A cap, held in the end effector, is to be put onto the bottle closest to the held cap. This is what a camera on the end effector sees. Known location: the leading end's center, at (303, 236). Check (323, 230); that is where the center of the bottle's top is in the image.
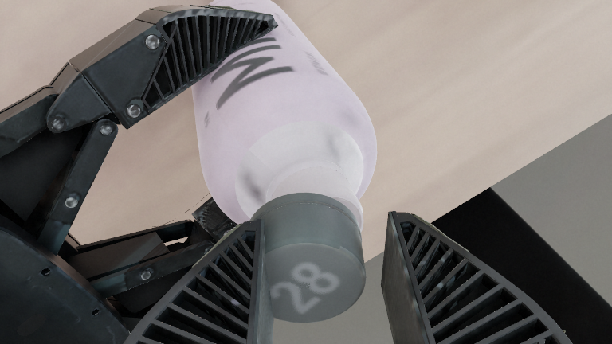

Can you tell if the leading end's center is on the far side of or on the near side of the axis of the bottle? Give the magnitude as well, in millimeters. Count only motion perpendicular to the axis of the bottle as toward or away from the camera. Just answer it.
near side, 4.5 mm

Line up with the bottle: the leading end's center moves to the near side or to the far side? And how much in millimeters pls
far side, 4.5 mm

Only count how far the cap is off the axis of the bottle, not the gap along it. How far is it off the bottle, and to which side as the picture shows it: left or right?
5.8 mm to the left

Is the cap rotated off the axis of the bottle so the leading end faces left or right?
right

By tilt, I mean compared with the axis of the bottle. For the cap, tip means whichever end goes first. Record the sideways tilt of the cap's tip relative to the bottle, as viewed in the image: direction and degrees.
Right, 12°
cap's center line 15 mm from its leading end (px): (304, 279)
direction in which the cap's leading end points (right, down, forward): [-0.03, -0.57, 0.82]
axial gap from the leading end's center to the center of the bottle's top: 3.9 mm
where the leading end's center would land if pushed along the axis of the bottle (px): (299, 227)
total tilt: 13°
